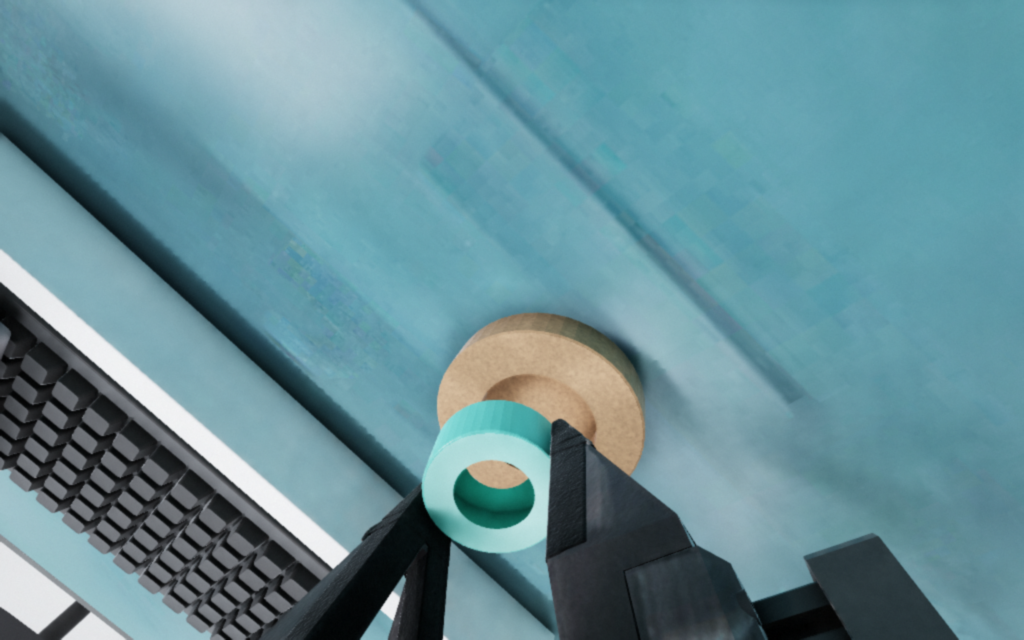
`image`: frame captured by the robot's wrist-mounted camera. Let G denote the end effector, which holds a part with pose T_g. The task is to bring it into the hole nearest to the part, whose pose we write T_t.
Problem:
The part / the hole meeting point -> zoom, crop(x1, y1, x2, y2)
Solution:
crop(390, 250, 680, 540)
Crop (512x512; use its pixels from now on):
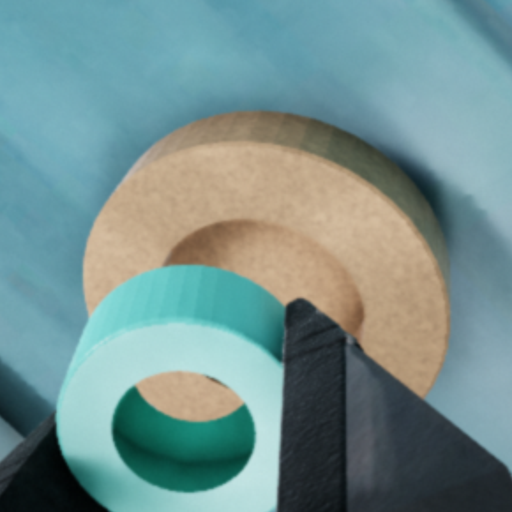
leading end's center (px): (193, 367)
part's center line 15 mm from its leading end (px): (185, 418)
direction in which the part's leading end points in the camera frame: [0.07, -0.32, 0.95]
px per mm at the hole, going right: 4.6
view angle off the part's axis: 34 degrees
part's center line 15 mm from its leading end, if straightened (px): (170, 423)
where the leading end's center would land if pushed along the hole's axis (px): (230, 277)
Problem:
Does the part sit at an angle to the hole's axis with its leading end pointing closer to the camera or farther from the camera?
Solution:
farther
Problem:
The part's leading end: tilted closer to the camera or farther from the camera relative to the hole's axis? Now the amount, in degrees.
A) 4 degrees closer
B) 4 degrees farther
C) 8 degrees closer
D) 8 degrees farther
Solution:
D
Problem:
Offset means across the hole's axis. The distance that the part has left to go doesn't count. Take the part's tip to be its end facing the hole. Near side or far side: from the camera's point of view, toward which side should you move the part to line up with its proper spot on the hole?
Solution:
Far side
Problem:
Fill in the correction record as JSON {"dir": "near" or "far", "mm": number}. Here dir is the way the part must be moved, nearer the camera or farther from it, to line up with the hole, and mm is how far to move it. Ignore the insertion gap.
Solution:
{"dir": "far", "mm": 6.1}
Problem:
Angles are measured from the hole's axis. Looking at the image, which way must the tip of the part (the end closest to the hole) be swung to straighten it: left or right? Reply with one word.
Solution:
right
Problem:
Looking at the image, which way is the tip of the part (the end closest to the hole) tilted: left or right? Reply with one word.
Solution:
left
